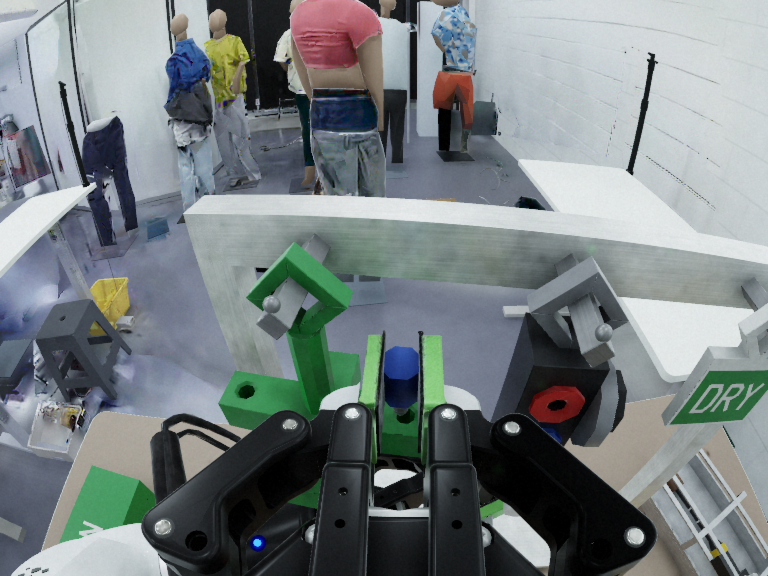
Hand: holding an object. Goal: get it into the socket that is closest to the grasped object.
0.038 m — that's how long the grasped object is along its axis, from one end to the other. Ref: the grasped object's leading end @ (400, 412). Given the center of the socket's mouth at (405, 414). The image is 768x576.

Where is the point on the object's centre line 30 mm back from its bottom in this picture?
(401, 374)
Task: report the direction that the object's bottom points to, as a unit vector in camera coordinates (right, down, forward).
[0.03, 0.74, 0.67]
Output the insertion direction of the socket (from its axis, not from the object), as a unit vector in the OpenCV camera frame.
[0.02, 0.79, 0.61]
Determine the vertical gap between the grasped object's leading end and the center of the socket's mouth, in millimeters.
11 mm
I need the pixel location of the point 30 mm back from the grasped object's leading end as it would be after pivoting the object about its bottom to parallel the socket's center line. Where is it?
(401, 369)
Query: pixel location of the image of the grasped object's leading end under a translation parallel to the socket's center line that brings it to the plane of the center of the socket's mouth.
(400, 425)
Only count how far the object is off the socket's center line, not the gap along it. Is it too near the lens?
Yes
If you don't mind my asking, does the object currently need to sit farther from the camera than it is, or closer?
farther
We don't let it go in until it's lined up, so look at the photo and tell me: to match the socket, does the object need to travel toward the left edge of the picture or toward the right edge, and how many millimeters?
Toward the right edge, 2 mm
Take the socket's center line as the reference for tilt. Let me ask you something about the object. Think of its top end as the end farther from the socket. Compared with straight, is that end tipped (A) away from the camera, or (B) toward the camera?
B
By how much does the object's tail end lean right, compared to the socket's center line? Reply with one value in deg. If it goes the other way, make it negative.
0
